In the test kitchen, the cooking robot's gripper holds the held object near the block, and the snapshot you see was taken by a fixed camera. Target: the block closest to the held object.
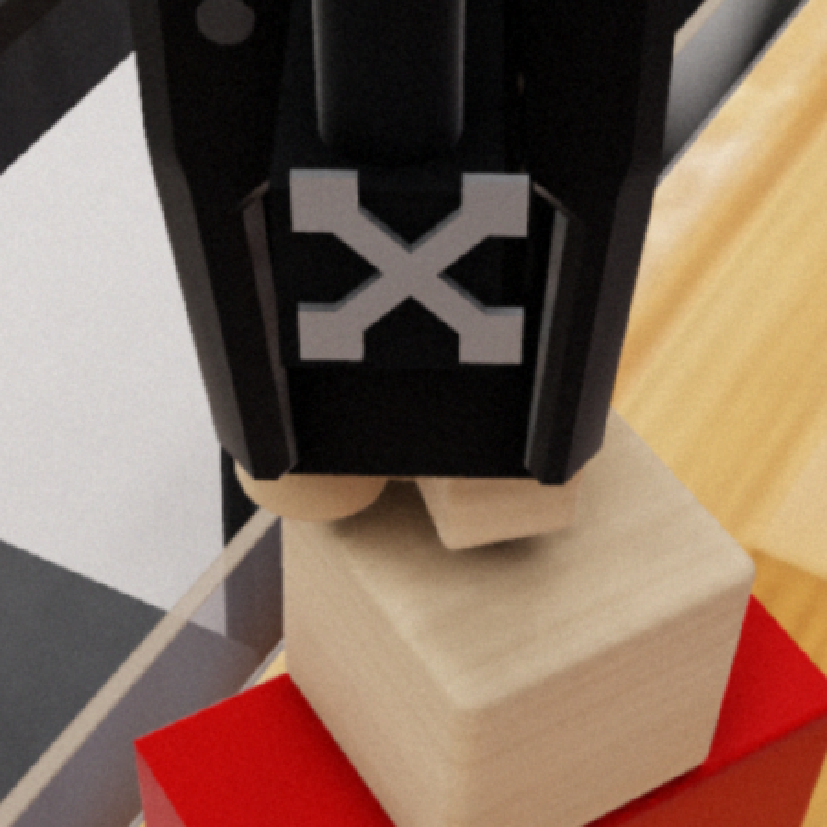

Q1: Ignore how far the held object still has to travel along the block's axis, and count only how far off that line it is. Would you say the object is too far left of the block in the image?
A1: Yes

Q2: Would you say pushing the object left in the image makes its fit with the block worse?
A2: Yes

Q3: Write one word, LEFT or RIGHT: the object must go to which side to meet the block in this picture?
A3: RIGHT

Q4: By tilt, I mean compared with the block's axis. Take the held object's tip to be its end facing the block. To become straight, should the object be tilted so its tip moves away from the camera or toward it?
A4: It should be tilted so its tip moves away from the camera.

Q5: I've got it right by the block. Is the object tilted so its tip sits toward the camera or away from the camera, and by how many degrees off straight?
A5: Tip toward the camera, 2°

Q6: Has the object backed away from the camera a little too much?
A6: Yes
